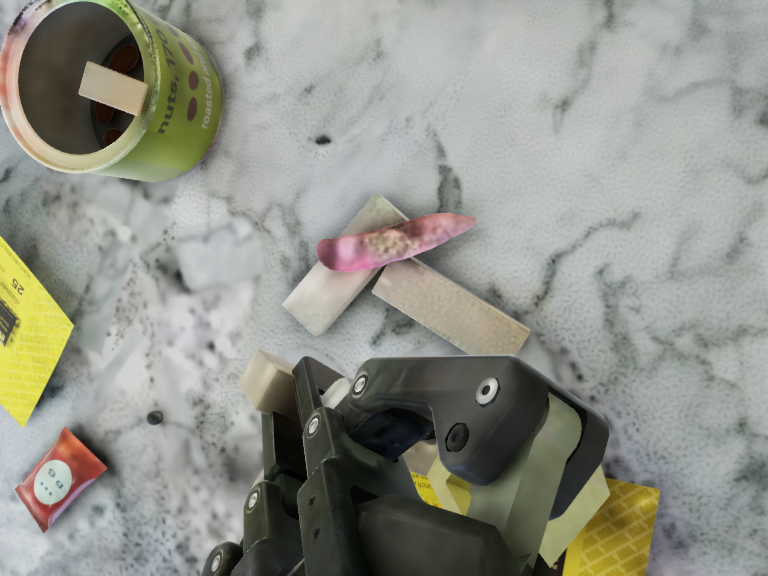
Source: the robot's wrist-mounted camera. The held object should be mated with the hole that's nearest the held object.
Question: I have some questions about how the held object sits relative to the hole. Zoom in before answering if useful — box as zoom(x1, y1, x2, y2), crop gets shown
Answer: zoom(170, 136, 610, 576)
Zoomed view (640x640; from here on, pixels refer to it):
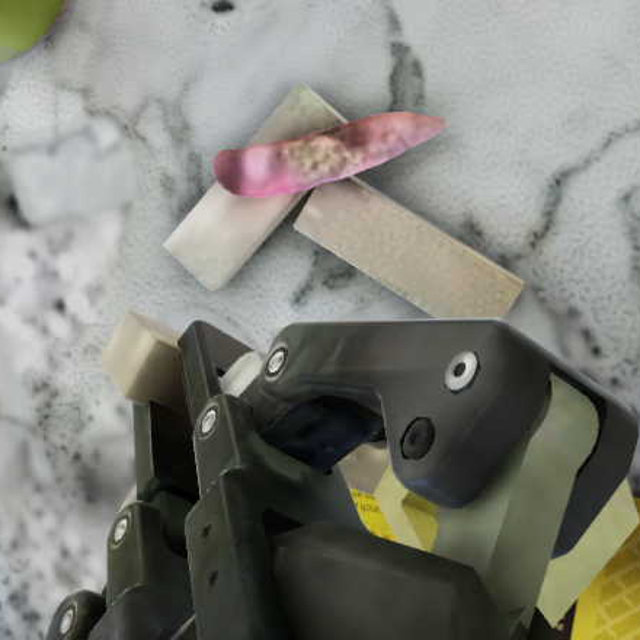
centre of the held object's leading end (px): (362, 452)
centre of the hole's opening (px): (430, 512)
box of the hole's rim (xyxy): [399, 464, 464, 564]
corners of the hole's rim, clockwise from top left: (429, 464), (464, 522), (431, 564), (399, 503)
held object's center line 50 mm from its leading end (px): (214, 389)
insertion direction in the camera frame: [0.80, 0.44, 0.41]
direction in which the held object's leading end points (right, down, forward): [0.75, 0.44, 0.50]
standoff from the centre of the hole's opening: 30.2 mm
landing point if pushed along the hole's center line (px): (443, 486)

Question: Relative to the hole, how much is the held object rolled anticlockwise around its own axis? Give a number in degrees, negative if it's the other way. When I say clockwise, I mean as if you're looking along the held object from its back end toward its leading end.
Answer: 14

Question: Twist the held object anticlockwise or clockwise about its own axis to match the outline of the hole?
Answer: clockwise

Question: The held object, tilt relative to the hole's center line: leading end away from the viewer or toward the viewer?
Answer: away

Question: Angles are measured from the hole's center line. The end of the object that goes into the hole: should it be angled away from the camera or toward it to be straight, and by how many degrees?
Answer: Toward the camera, 6°

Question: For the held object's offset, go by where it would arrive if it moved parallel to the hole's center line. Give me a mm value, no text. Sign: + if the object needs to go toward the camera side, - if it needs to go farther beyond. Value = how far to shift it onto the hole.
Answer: -1.9
